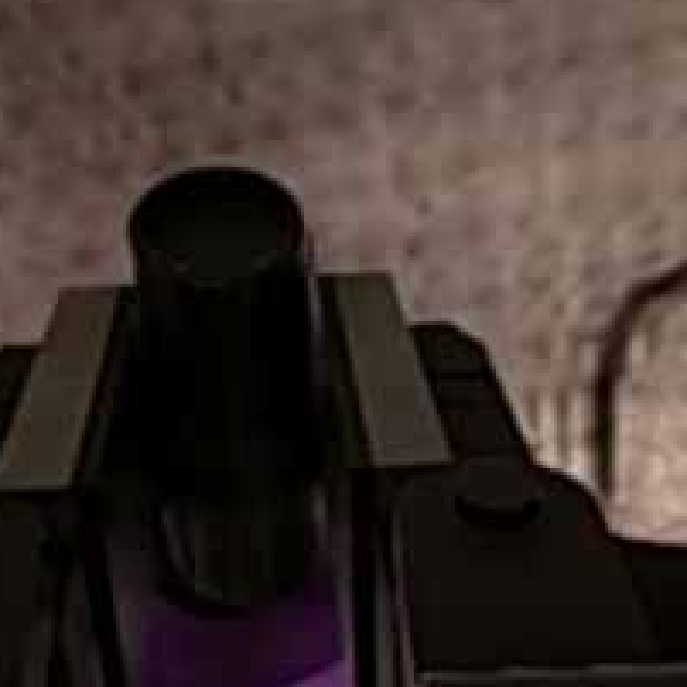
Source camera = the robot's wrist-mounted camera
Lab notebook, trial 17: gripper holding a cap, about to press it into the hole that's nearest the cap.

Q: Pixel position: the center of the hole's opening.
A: (225, 557)
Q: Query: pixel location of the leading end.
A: (248, 544)
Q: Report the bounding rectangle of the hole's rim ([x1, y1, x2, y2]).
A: [147, 502, 304, 618]
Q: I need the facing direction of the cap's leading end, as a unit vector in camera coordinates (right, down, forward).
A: [-0.02, 0.58, 0.82]
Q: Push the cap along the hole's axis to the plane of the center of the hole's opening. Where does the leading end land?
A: (249, 553)
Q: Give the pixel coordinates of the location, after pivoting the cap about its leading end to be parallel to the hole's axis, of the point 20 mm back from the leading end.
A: (233, 398)
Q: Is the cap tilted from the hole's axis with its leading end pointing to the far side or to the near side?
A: far side
